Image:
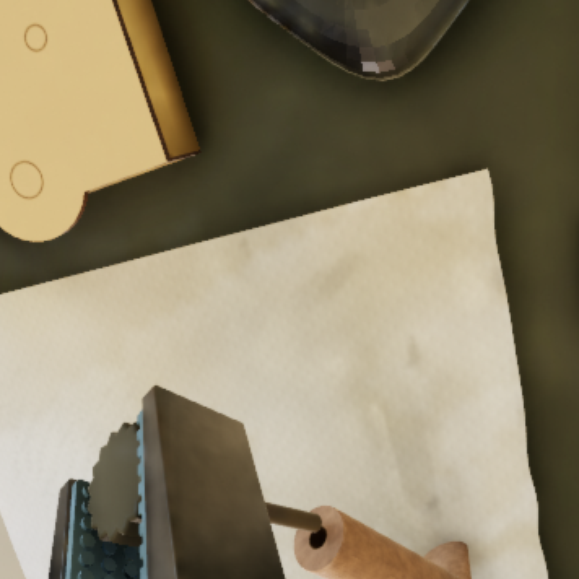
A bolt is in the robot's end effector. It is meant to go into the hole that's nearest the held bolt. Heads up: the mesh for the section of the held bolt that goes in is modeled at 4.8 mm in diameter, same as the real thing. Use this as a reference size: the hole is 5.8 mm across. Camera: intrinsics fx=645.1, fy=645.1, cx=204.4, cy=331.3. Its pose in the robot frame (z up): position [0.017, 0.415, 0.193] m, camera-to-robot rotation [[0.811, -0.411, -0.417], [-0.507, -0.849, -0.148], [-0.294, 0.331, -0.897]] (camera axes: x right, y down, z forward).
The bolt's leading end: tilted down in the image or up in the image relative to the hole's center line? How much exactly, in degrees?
11° up
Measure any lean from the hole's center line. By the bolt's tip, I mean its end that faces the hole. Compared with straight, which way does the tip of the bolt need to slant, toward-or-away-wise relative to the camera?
Toward the camera
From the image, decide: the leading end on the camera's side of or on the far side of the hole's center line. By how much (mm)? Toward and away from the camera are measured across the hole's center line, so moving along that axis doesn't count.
1.8 mm to the camera's side
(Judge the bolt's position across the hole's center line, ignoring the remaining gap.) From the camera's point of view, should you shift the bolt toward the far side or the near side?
The far side
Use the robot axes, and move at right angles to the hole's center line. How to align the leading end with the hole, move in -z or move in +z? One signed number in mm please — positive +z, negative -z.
0.6
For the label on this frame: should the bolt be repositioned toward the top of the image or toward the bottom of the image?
Bottom
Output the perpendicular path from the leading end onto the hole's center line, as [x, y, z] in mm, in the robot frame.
[-3.2, -1.2, 0.6]
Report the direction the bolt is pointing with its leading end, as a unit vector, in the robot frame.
[0.28, -0.74, -0.61]
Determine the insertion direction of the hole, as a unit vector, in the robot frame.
[0.23, -0.86, -0.45]
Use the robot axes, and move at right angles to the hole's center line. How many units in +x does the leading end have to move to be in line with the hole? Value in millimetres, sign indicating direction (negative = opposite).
-3.2
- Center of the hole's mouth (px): (317,537)
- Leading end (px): (315,523)
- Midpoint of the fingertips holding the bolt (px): (149,470)
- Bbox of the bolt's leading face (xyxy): [309, 513, 322, 532]
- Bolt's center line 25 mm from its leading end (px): (242,507)
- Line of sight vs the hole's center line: 47°
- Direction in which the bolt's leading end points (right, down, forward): [0.78, 0.31, 0.54]
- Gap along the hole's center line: 4.2 mm
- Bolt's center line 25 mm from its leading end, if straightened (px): (244,485)
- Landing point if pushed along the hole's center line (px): (326,529)
